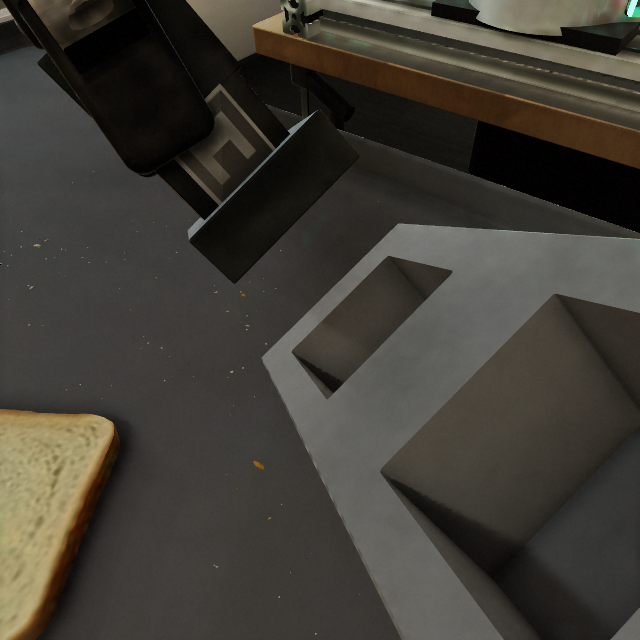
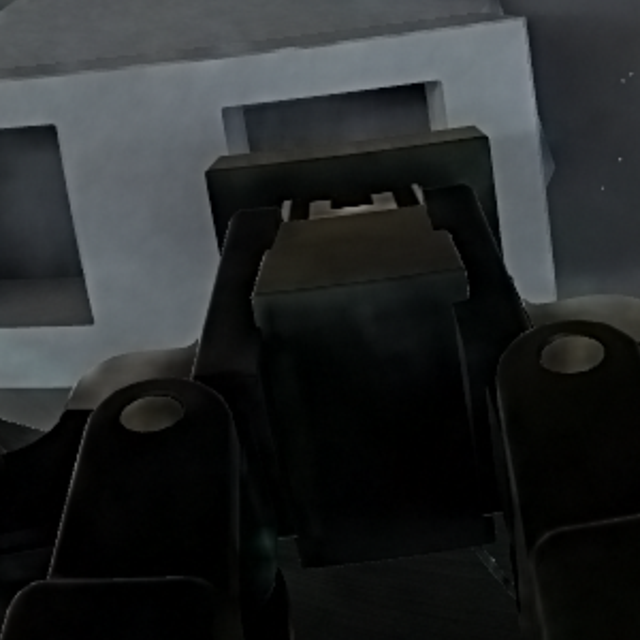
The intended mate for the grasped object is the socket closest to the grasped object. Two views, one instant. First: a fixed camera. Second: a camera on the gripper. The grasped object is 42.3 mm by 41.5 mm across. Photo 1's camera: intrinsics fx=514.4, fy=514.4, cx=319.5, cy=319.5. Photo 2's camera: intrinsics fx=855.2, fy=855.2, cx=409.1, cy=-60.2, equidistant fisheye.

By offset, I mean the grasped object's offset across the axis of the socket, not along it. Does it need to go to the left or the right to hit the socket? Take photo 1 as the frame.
left
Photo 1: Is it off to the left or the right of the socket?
right
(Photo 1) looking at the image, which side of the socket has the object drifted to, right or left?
right
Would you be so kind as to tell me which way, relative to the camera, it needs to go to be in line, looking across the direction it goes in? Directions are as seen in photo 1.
Toward the camera
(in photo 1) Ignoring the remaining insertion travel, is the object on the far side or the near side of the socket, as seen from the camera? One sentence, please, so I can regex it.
It is on the far side.
